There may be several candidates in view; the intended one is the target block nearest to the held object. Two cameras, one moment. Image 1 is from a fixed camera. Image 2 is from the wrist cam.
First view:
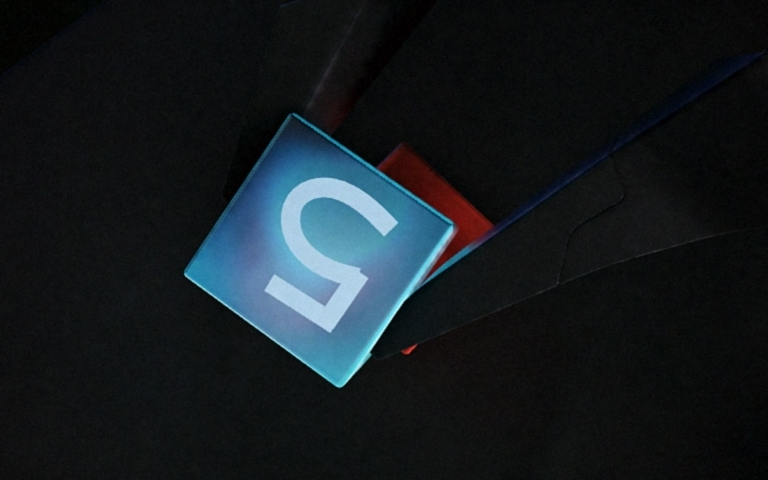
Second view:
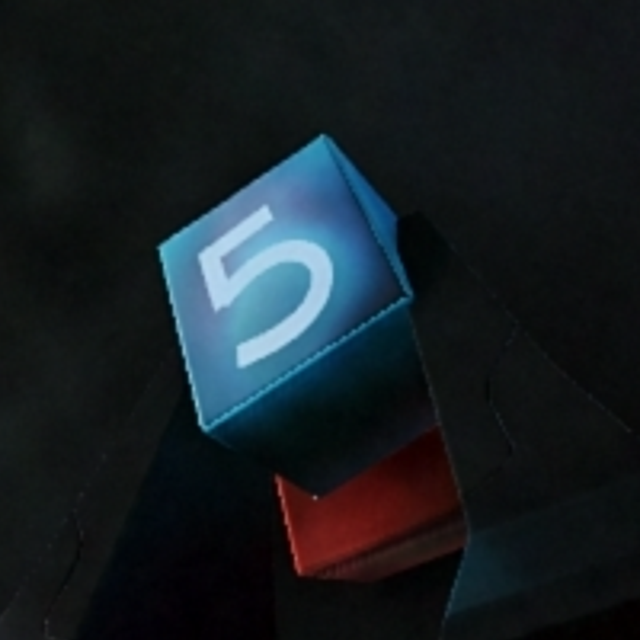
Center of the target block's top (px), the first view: (404, 245)
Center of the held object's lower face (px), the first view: (348, 247)
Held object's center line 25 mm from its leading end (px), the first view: (321, 249)
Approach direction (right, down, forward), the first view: [0.03, 0.15, 0.99]
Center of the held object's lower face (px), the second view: (367, 354)
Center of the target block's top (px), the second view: (357, 431)
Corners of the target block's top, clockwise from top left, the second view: (250, 372), (413, 300), (488, 504), (295, 578)
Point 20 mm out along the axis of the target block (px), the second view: (304, 406)
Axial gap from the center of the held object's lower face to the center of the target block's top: 5 mm
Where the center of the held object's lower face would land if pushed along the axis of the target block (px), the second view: (379, 363)
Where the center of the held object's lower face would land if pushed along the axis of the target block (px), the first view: (350, 251)
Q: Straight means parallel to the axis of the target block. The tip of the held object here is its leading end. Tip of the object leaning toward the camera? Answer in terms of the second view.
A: Yes
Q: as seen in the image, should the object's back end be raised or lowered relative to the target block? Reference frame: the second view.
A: it should be lowered.
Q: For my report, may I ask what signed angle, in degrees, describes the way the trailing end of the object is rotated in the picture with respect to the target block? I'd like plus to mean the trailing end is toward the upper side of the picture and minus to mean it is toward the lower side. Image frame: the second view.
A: +5°
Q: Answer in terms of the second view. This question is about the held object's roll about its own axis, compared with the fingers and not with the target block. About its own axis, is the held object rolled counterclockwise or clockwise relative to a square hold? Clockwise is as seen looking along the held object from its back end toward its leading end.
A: Counterclockwise
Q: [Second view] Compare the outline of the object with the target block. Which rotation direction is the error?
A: Counterclockwise
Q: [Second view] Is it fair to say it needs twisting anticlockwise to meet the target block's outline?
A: No
